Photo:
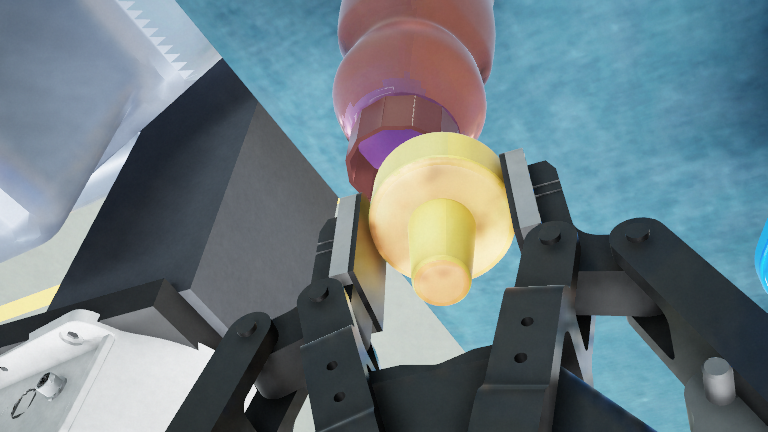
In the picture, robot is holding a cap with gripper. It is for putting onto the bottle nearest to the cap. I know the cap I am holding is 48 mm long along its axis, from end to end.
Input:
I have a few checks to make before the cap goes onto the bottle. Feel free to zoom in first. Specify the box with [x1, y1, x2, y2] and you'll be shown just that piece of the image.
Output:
[330, 50, 670, 390]
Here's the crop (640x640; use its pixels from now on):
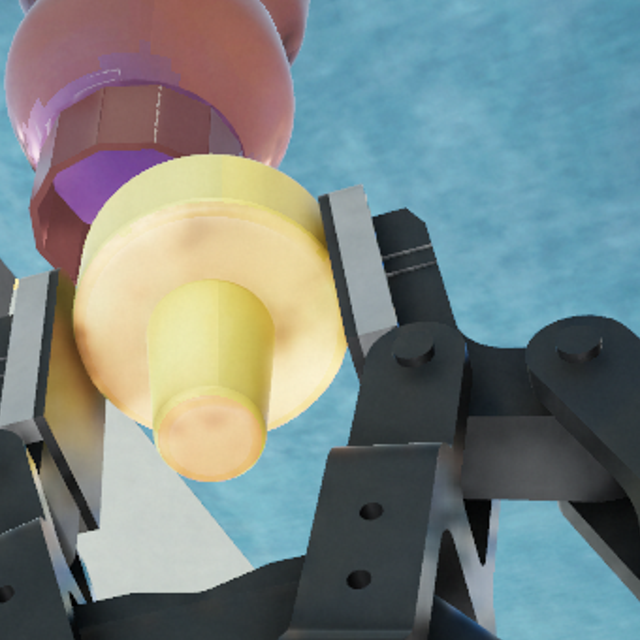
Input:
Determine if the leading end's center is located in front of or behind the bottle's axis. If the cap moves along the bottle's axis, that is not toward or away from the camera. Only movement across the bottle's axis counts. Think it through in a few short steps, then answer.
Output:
Leading end at [211, 270], bottle at [135, 227]
Gap along the axis ≈ 9.9 mm
Pushed straight on, it lands at [213, 229]
Its miss has a component of 4.6 px toward the viewer
Scale that way ≈ 4.64 px/mm
Offset = 4.6 / 4.64 = 1.0 mm
Answer: In front
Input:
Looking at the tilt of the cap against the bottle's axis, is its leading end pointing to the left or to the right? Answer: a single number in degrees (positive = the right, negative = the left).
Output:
-1
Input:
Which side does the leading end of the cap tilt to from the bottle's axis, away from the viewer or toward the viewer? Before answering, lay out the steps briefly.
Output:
Leading end at [211, 270]
30 mm back along its center line: [210, 368]
If it were straight, that would be at [203, 411]
The difference has a component of 37.4 px toward the viewer
At about 4.82 px/mm, that's 37.4 / 4.82 = 7.8 mm
Its tail end leans asin(7.8 / 30) = 15° that way, so its leading end points away from the viewer
Answer: Away
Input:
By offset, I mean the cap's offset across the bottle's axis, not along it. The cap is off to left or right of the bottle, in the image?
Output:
Right
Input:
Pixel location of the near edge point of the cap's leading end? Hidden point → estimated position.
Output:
[223, 151]
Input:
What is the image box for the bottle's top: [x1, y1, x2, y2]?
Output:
[30, 142, 241, 303]
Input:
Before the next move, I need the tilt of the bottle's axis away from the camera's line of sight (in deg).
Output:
41°
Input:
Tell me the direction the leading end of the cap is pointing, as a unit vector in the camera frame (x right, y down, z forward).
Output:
[0.07, -0.49, 0.87]
